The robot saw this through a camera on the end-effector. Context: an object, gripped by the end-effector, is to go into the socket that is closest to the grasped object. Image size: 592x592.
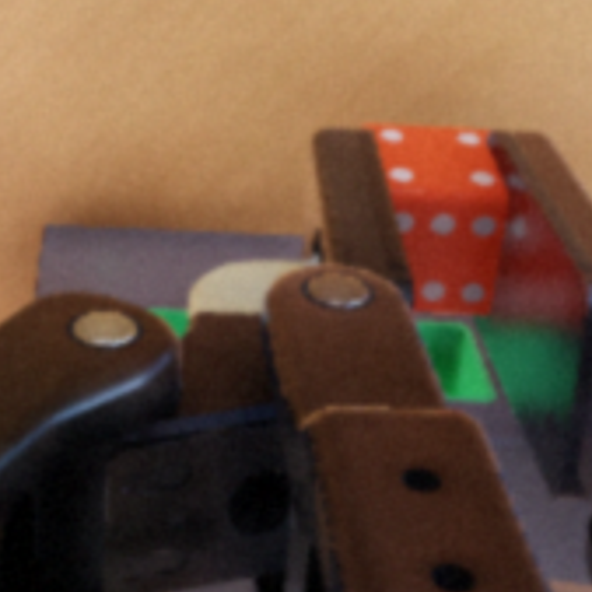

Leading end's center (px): [419, 277]
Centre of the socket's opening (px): [406, 357]
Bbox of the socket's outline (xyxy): [329, 320, 490, 398]
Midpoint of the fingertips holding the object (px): [418, 209]
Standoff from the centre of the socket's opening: 12.6 mm
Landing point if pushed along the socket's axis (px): [407, 378]
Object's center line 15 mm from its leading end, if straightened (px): [433, 150]

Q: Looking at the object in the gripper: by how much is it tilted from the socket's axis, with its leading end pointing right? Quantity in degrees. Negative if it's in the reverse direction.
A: -1

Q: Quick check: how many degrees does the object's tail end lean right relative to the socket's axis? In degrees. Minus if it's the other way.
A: +1

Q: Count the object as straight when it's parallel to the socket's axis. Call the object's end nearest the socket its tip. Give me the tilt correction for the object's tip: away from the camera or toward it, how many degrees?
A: Toward the camera, 7°

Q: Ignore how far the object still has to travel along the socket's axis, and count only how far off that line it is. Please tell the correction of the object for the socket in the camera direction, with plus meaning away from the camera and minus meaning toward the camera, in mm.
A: +4.5 mm

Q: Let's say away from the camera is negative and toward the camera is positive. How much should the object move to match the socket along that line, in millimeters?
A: -4.5 mm

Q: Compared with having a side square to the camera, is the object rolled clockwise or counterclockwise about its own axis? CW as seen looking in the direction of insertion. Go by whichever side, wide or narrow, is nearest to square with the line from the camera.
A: Counterclockwise

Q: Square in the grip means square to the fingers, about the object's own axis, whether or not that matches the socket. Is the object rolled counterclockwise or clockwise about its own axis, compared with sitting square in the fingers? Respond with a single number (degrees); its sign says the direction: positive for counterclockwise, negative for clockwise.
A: -1
